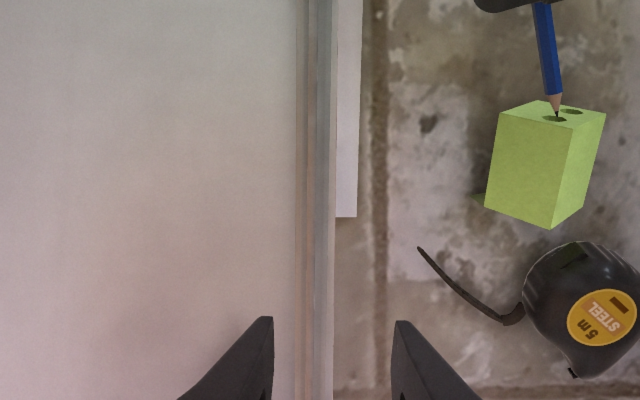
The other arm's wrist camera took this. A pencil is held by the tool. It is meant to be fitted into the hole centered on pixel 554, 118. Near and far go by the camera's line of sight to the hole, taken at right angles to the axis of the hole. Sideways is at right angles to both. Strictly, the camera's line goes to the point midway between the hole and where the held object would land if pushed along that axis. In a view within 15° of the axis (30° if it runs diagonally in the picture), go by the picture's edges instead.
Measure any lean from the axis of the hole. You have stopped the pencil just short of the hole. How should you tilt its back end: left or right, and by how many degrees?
Right, 18°

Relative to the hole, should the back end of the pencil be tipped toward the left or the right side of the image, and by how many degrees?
Toward the right side, 18 degrees
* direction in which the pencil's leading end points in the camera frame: [0.27, 0.92, 0.29]
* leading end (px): (557, 117)
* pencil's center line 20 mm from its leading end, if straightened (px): (567, 71)
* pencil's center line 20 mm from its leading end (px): (550, 73)
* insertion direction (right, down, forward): [-0.02, 0.91, 0.42]
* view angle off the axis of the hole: 76°
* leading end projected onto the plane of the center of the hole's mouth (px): (556, 122)

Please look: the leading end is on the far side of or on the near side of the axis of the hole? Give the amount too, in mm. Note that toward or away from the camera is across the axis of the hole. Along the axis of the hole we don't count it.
7.2 mm to the near side

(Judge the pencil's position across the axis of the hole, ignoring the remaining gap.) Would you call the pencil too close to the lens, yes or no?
Yes
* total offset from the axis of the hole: 7.3 mm
